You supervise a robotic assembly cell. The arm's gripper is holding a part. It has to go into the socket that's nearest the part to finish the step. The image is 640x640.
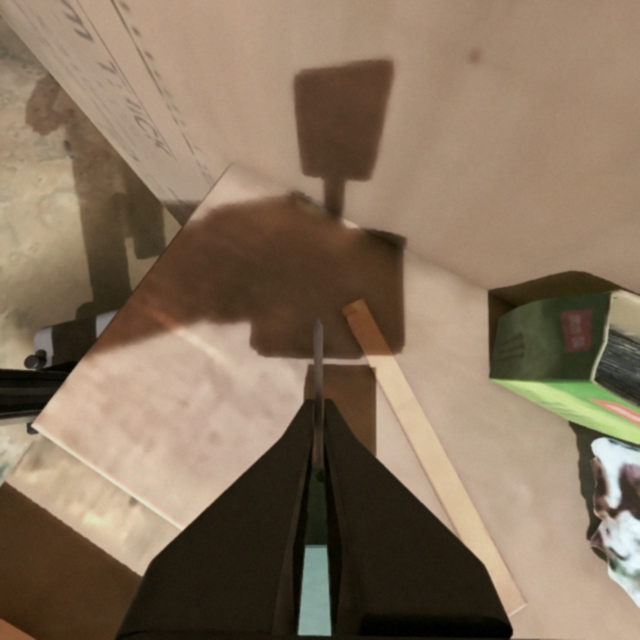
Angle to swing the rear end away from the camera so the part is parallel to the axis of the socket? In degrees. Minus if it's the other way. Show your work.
Leading end at (318, 463)
50 mm back along its center line: (318, 363)
If it were straight, that would be at (320, 356)
The difference has a component of 6.6 px closer to the camera
At about 0.92 px/mm, that's 6.6 / 0.92 = 7.2 mm
Its rear end leans asin(7.2 / 50) = 8° that way, so its leading end points farther from the camera
So: 8
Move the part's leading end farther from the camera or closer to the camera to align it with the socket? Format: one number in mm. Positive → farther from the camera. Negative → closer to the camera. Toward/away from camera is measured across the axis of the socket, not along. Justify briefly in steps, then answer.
Leading end at (318, 463), socket at (323, 476)
Gap along the axis ≈ 11.5 mm
Pushed straight in, it lands at (317, 486)
Its miss has a component of 9.6 px closer to the camera
Scale that way ≈ 1.7 px/mm
Offset = 9.6 / 1.7 = 5.6 mm
So: 5.6
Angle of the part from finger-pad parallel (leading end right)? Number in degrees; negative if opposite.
1
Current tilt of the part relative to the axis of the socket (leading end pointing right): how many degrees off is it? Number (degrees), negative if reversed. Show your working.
Leading end at (318, 463)
50 mm back along its center line: (318, 363)
If it were straight, that would be at (320, 356)
The difference has a component of 1.4 px left
At about 2.57 px/mm, that's 1.4 / 2.57 = 0.5 mm
Its rear end leans asin(0.5 / 50) = 1° that way, so its leading end points right
So: 1
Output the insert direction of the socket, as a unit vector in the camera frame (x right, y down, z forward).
[-0.02, 0.98, 0.22]
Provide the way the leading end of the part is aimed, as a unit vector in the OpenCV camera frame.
[0.00, 0.94, 0.35]
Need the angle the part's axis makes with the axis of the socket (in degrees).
8°
